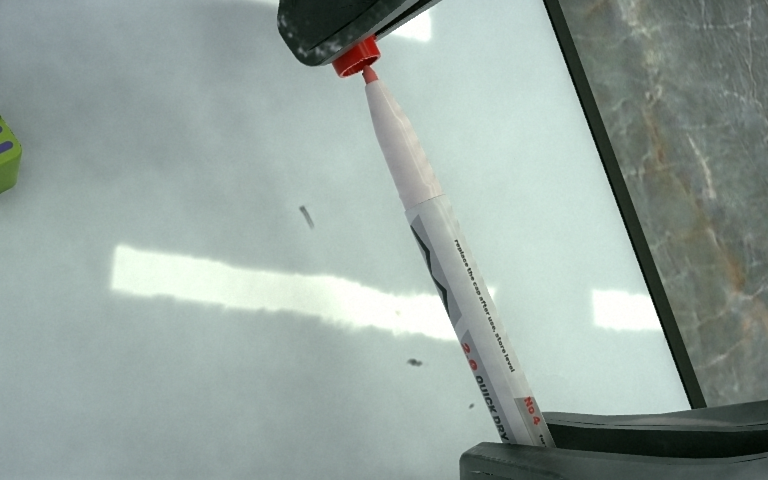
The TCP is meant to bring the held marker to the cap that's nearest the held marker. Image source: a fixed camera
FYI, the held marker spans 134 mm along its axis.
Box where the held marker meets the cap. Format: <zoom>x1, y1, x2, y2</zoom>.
<zoom>300, 40, 460, 200</zoom>
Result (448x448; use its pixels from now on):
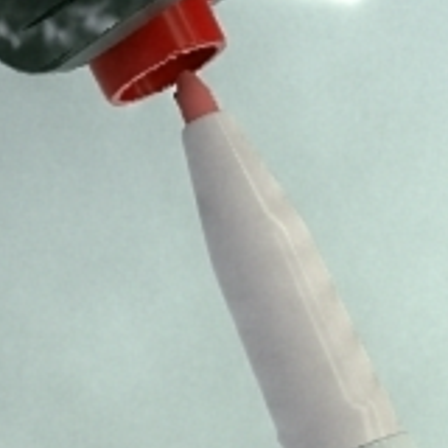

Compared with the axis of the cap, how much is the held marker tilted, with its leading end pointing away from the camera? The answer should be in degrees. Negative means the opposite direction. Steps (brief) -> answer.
If it were straight, the held marker would be seen about 78° from end-on
It's seen about 76° from end-on
Its back end leans 78 - 76 = 2° toward the camera, so its leading end points away from the camera
Final answer: 2

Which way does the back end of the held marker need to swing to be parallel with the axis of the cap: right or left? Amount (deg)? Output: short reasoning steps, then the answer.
Leading end at (183, 73)
20 mm back along its center line: (284, 306)
If it were straight, that would be at (300, 301)
The difference has a component of 16.7 px left
At about 12.91 px/mm, that's 16.7 / 12.91 = 1.3 mm
Its back end leans asin(1.3 / 20) = 4° that way, so its leading end points right
Final answer: right, 4 deg
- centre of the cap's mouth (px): (168, 74)
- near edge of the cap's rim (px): (162, 63)
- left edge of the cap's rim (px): (118, 100)
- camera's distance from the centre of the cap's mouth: 19.5 cm
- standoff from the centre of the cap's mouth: 0.9 mm
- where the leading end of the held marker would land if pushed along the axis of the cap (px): (178, 62)
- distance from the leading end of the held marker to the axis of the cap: 2.2 mm
